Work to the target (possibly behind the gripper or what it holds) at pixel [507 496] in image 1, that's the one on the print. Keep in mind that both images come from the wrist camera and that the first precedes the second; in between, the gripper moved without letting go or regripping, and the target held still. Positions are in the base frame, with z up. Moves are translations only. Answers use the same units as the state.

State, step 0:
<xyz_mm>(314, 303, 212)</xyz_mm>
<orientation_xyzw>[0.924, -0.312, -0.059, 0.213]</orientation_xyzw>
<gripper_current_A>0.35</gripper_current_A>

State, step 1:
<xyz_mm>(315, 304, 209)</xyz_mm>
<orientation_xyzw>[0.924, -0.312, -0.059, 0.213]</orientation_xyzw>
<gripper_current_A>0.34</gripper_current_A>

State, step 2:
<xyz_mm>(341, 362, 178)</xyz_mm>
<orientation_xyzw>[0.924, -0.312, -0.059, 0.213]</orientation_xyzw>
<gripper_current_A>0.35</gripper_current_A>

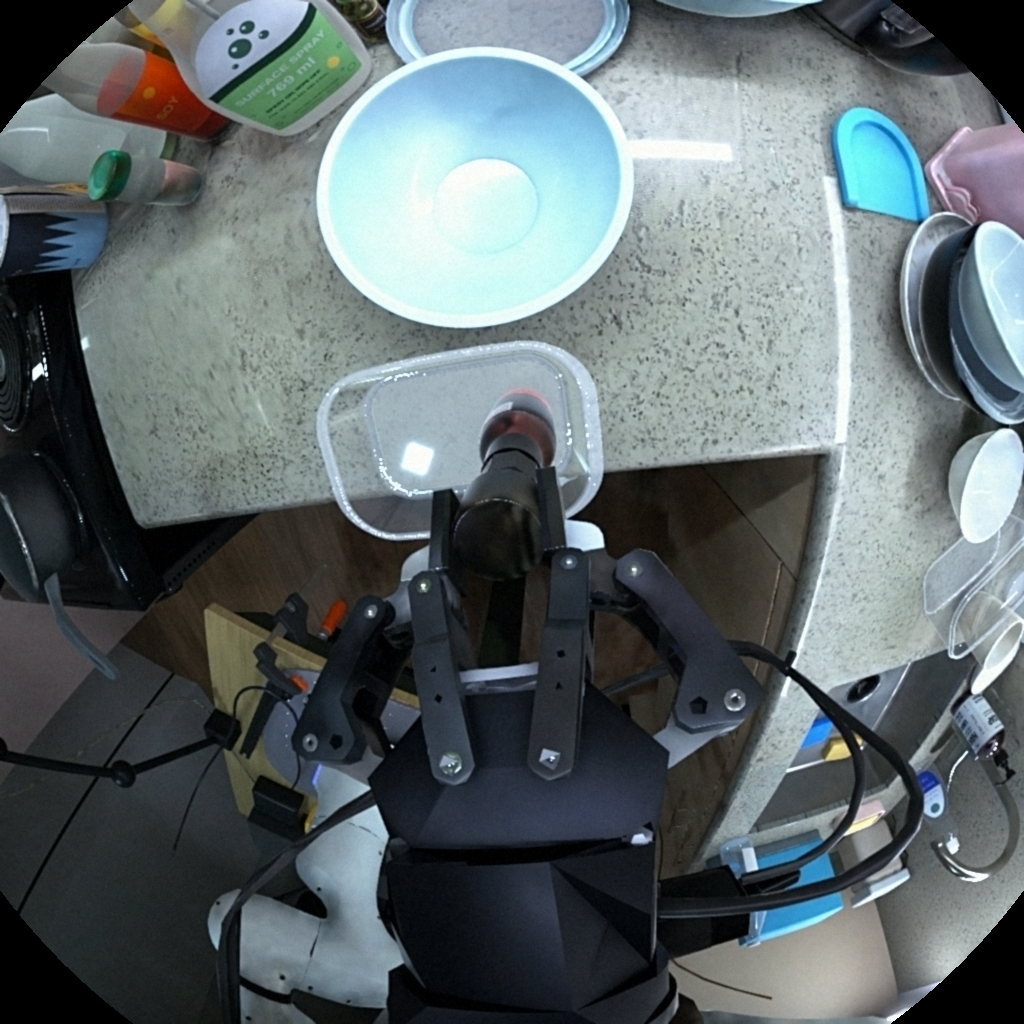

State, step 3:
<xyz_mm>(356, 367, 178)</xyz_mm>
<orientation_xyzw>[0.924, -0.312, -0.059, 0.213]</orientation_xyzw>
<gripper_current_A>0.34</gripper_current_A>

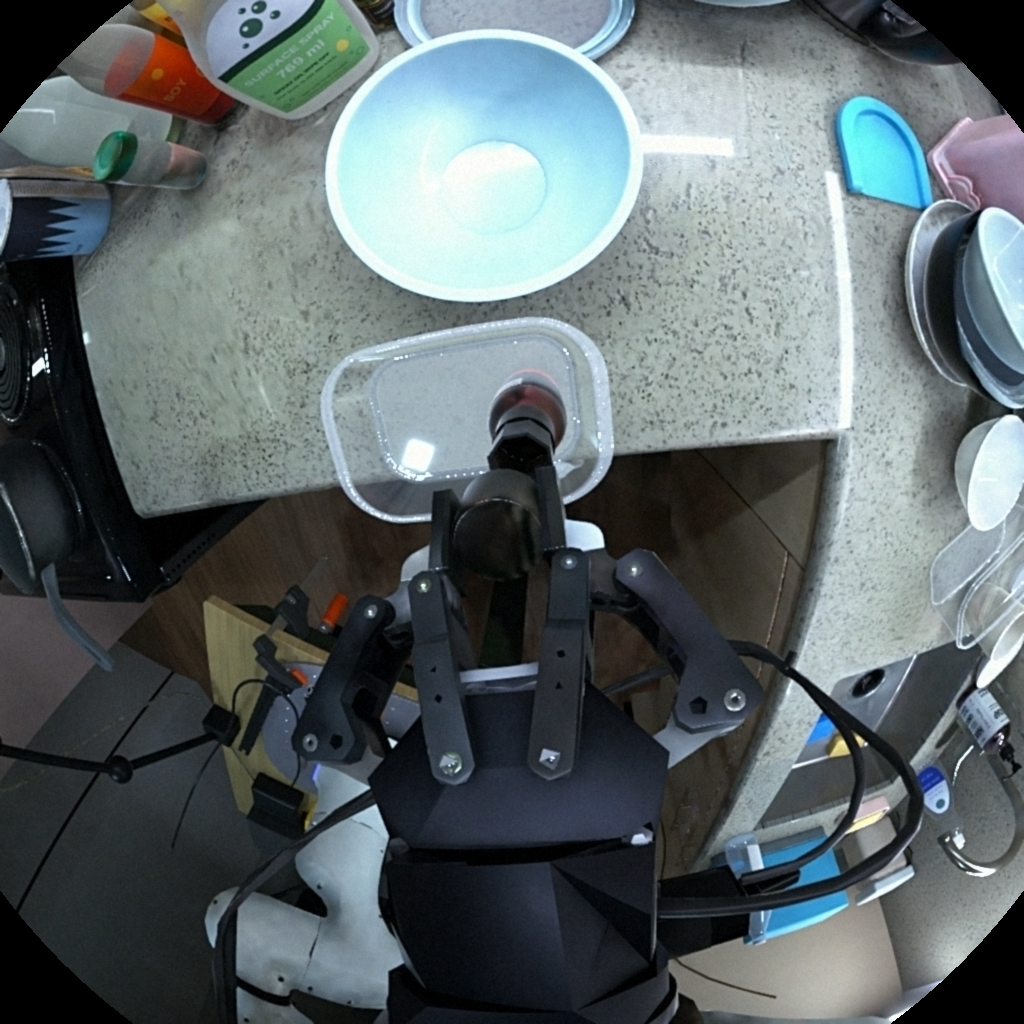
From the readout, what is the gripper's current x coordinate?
356
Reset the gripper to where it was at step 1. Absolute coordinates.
(315, 304, 209)
